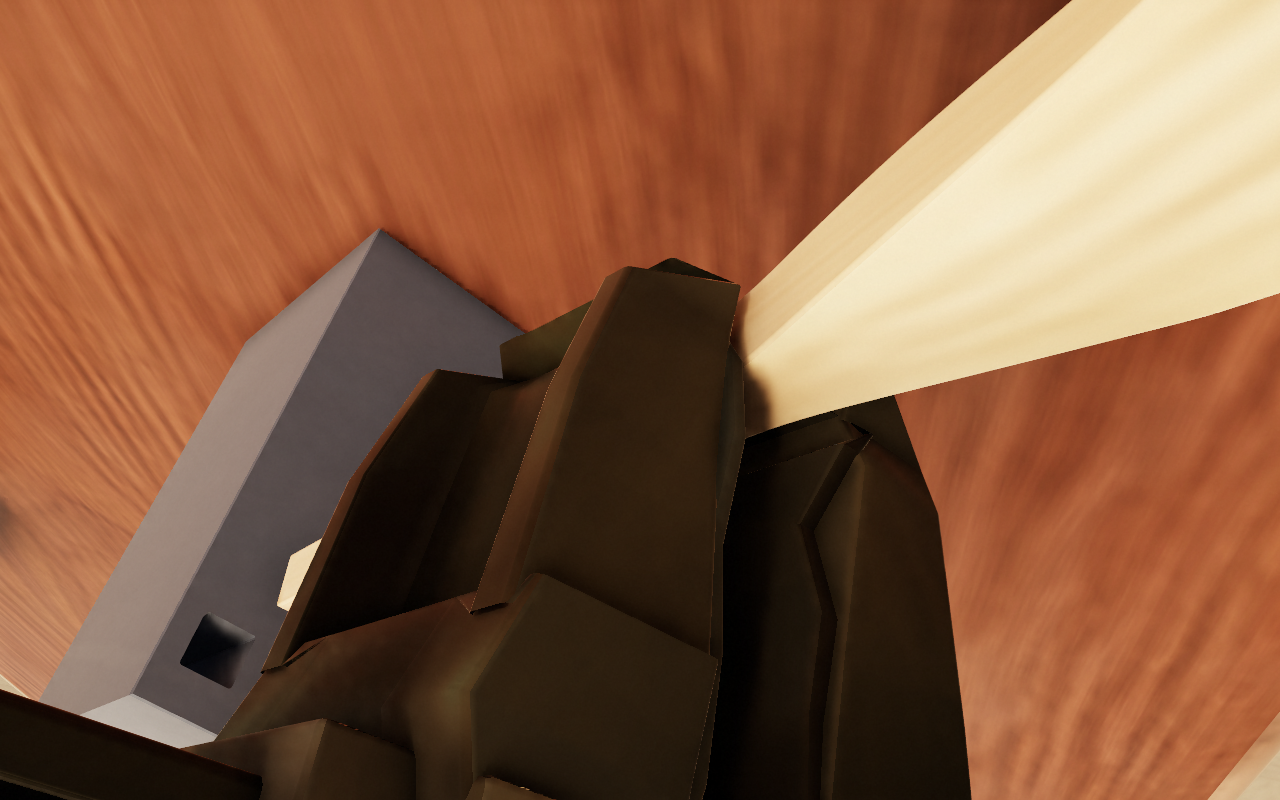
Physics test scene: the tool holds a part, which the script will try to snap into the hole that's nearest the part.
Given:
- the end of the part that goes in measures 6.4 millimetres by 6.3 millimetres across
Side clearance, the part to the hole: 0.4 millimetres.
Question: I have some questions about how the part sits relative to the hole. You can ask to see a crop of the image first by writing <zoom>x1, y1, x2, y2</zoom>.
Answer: <zoom>100, 510, 380, 790</zoom>
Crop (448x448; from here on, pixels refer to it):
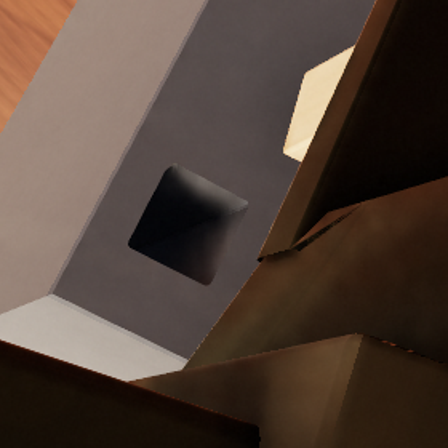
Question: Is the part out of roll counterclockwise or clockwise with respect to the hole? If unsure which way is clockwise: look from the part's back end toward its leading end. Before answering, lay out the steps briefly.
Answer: Across its leading end, its midline runs from (322, 171) to (346, 87)
Matched to the hole, that would run from (316, 168) to (352, 90)
So it's rolled about 9° counterclockwise
So: counterclockwise
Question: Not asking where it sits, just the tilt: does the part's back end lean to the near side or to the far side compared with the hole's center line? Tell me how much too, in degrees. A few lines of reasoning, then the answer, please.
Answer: Leading end at (334, 129)
10 mm back along its center line: (406, 93)
If it were straight, that would be at (403, 98)
The difference has a component of 4.7 px to the far side
At about 14.61 px/mm, that's 4.7 / 14.61 = 0.3 mm
Its back end leans asin(0.3 / 10) = 2° that way, so its leading end points to the near side
So: 2° to the far side
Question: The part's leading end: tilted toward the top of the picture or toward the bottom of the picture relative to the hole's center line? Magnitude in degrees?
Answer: 1° down
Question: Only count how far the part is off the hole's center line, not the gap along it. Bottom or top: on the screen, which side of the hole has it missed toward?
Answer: top
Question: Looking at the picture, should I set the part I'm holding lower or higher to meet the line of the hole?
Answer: lower
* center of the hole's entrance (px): (189, 223)
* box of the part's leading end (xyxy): [279, 71, 387, 186]
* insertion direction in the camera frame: [-0.62, 0.30, 0.72]
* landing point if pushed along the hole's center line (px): (181, 196)
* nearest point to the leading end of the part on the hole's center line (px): (343, 159)
